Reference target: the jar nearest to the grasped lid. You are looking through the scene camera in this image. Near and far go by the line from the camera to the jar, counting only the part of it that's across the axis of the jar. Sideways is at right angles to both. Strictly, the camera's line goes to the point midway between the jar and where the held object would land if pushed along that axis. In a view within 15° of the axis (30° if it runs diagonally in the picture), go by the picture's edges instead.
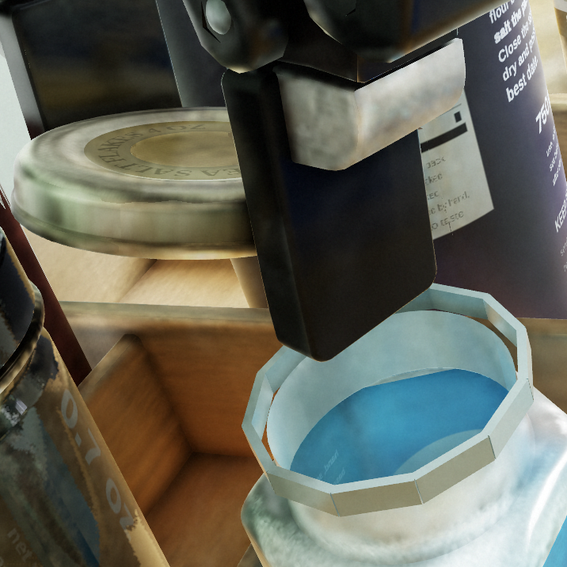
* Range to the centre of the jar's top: 15.7 cm
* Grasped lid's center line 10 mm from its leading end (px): (212, 124)
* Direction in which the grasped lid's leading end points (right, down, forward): [-0.06, 0.97, 0.22]
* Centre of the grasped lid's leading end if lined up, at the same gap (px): (325, 193)
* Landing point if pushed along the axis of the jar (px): (281, 370)
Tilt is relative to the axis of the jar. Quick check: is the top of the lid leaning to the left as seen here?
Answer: No.
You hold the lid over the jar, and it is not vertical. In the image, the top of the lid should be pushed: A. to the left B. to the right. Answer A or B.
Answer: A
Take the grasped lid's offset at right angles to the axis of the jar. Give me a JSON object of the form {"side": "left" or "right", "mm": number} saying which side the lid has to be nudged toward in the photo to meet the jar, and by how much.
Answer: {"side": "right", "mm": 14}
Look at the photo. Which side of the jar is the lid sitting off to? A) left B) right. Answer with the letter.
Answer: A
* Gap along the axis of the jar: 32 mm
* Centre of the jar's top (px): (386, 375)
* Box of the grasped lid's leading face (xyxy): [10, 148, 395, 261]
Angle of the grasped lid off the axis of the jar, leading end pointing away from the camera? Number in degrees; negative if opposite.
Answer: -9
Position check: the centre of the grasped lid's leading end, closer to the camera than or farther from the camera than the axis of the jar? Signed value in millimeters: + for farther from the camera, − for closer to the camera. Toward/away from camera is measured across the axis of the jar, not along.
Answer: 11
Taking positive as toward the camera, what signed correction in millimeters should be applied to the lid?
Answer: +11 mm
